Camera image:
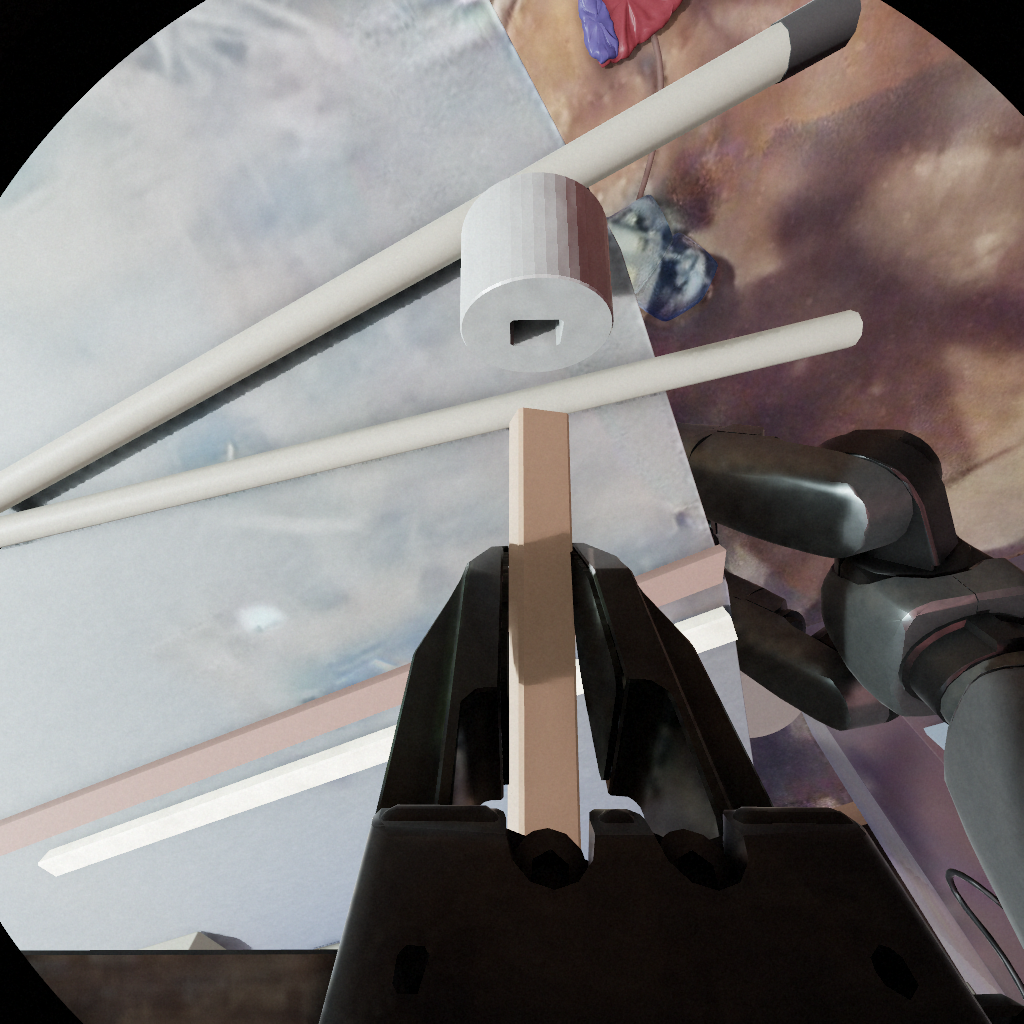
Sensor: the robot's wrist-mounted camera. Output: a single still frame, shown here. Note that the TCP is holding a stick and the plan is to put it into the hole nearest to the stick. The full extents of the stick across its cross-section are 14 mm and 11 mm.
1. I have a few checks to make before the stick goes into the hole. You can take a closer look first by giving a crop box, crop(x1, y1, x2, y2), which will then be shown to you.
crop(320, 220, 730, 630)
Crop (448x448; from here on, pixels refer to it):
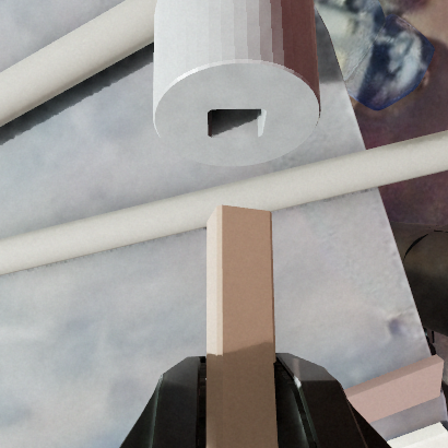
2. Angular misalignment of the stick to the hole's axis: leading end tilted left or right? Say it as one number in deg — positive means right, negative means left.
1
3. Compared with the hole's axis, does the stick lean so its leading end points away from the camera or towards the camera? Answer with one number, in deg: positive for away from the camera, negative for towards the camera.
1
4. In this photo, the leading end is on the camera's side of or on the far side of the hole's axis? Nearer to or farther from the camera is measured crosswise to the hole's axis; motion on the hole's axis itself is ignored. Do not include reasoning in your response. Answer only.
camera's side
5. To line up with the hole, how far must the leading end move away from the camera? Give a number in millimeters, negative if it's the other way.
4
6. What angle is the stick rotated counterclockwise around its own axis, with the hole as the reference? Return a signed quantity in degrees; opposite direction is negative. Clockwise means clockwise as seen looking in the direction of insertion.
-16
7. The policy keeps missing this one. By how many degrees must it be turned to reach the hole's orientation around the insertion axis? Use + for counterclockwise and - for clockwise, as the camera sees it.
16°
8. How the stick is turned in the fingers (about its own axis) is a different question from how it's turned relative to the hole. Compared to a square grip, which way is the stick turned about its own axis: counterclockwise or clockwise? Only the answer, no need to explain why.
clockwise
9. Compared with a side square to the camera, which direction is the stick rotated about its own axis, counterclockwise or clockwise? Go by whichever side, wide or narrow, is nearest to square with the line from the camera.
clockwise
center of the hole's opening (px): (236, 124)
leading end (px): (238, 217)
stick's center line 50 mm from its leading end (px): (241, 422)
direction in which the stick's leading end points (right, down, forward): [0.00, -0.98, 0.21]
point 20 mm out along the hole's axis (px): (237, 192)
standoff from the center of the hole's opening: 29 mm
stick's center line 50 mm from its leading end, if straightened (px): (243, 422)
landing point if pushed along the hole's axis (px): (236, 114)
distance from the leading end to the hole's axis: 4 mm
